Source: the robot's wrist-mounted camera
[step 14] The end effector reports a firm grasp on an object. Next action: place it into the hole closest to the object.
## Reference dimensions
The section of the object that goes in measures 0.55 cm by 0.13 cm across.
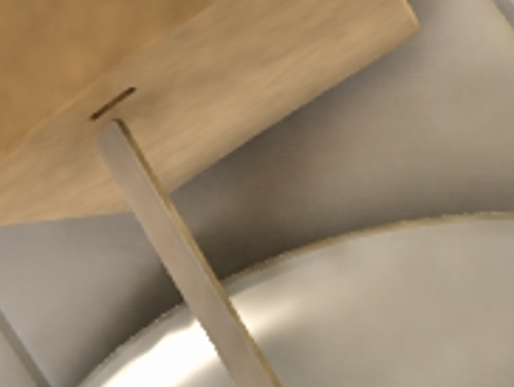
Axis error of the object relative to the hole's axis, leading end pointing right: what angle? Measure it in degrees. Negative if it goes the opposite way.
0

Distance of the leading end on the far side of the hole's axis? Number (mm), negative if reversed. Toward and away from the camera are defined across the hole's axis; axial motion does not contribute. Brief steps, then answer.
Leading end at (107, 130), hole at (111, 104)
Gap along the axis ≈ 0.9 mm
Pushed straight in, it lands at (103, 123)
Its miss has a component of 12.6 px farther from the camera
Scale that way ≈ 2.45 px/mm
Offset = 12.6 / 2.45 = 5.1 mm
=> 5.1

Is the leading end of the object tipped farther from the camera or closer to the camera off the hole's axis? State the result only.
Farther

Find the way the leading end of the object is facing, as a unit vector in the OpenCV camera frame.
[-0.52, -0.86, 0.01]

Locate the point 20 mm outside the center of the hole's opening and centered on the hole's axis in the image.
(200, 255)

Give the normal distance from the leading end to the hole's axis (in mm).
5.5 mm
